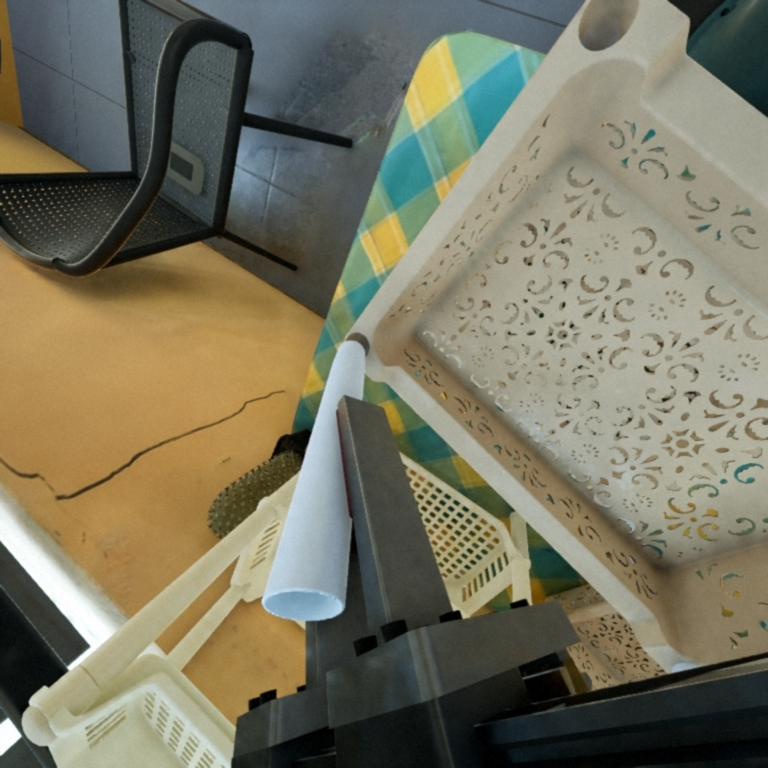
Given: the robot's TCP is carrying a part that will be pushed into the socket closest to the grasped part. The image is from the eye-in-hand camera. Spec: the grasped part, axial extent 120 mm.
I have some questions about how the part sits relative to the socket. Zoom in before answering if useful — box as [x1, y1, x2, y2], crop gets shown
[260, 310, 380, 430]
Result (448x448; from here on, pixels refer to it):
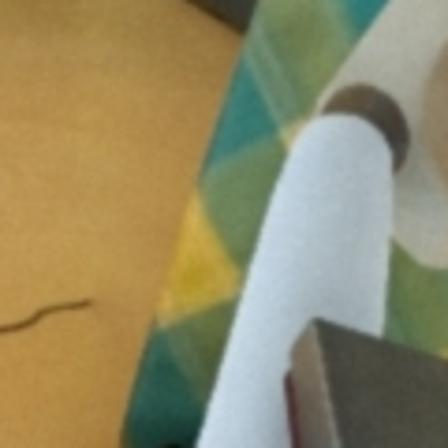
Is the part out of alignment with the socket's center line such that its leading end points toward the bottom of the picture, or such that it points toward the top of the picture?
Up
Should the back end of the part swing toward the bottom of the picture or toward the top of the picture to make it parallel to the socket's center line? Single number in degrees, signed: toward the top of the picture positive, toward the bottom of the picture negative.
23
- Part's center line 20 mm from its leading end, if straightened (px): (271, 186)
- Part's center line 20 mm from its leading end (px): (329, 225)
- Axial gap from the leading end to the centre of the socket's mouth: 7.7 mm
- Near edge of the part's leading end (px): (384, 136)
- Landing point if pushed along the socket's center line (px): (365, 148)
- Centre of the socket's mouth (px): (364, 134)
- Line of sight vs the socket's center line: 30°
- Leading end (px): (342, 158)
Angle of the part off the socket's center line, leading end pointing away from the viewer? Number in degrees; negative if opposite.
16
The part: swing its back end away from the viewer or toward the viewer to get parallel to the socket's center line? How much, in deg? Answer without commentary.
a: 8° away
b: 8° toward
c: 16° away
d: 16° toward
c
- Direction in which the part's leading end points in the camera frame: [-0.01, -0.56, 0.83]
